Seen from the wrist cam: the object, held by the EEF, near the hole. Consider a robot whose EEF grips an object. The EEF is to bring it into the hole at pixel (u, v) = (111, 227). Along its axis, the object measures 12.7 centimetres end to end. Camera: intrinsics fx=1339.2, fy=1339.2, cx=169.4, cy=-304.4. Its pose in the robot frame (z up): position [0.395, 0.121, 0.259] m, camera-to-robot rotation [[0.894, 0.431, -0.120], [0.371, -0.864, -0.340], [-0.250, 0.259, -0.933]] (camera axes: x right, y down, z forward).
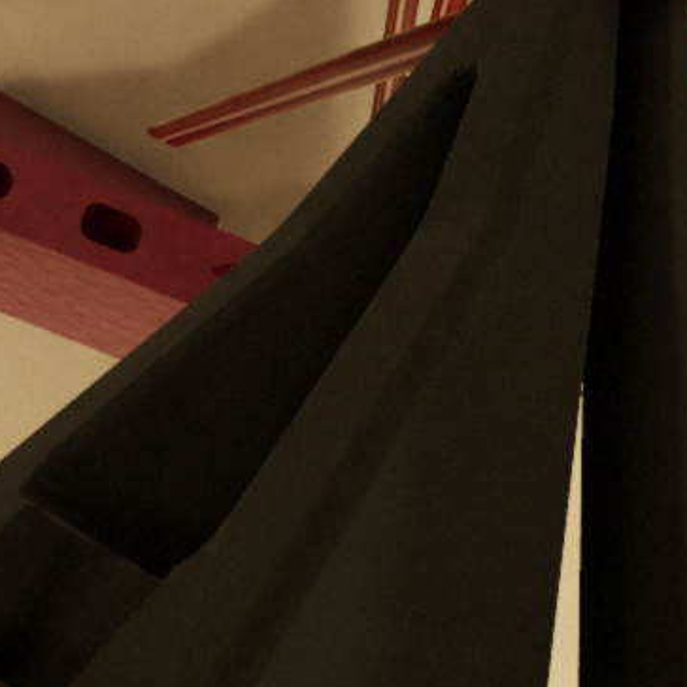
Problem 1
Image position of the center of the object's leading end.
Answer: (164, 136)
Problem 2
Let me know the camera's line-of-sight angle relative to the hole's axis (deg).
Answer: 19°
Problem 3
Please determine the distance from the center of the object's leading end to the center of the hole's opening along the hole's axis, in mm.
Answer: 22.7 mm
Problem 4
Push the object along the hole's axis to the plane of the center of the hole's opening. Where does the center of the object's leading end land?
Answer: (125, 171)
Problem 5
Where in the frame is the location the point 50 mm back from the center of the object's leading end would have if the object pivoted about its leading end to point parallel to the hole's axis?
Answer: (275, 34)
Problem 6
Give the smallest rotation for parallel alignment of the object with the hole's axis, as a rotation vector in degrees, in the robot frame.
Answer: [-6, -3, 6]
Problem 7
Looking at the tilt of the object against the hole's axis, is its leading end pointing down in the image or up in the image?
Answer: up
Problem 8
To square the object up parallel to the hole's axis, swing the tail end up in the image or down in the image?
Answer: up
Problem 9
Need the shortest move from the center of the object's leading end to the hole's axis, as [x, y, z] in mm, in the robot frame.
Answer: [1.9, -5.3, 8.0]
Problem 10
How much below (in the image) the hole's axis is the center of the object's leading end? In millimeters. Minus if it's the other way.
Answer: -9.5
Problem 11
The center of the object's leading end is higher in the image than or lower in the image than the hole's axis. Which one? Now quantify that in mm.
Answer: higher, 9.5 mm
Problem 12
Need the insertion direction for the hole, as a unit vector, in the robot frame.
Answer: [-0.13, -0.84, -0.53]
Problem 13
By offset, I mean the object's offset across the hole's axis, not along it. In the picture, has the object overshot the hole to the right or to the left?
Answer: It has overshot to the right.
